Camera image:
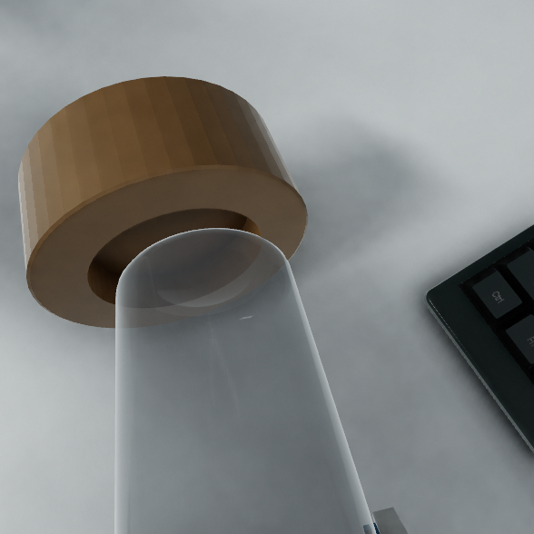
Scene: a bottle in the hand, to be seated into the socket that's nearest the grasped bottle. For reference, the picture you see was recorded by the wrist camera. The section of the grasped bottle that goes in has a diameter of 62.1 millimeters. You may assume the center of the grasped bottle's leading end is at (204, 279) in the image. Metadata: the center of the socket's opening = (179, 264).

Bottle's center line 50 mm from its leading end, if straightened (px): (248, 417)
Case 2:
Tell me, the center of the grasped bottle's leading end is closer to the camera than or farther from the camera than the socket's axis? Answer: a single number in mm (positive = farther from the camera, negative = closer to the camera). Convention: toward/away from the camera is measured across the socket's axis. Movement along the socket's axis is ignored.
4.4
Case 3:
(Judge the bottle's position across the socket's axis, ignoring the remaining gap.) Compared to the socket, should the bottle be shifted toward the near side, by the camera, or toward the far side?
Toward the near side, 4.4 mm.
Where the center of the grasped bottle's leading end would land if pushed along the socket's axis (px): (199, 264)
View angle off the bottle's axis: 54°
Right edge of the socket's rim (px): (262, 239)
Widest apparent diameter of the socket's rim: 179 px
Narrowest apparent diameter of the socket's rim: 90 px
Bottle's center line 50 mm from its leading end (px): (226, 416)
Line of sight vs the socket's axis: 60°
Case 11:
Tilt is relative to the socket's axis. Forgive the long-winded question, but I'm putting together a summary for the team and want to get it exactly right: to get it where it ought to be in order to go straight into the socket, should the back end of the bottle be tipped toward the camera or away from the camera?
Away
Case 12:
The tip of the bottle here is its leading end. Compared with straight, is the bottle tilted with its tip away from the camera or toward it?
It's tilted with its tip away from the camera.
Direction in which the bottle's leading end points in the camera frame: [-0.18, -0.76, 0.63]
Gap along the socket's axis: 6.4 mm
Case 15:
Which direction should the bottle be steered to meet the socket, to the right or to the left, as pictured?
It should be steered to the left.
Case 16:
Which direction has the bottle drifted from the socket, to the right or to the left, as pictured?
It has drifted to the right.
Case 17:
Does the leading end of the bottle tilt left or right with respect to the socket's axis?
Right
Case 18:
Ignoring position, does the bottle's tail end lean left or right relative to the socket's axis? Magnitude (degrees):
Left, 7°
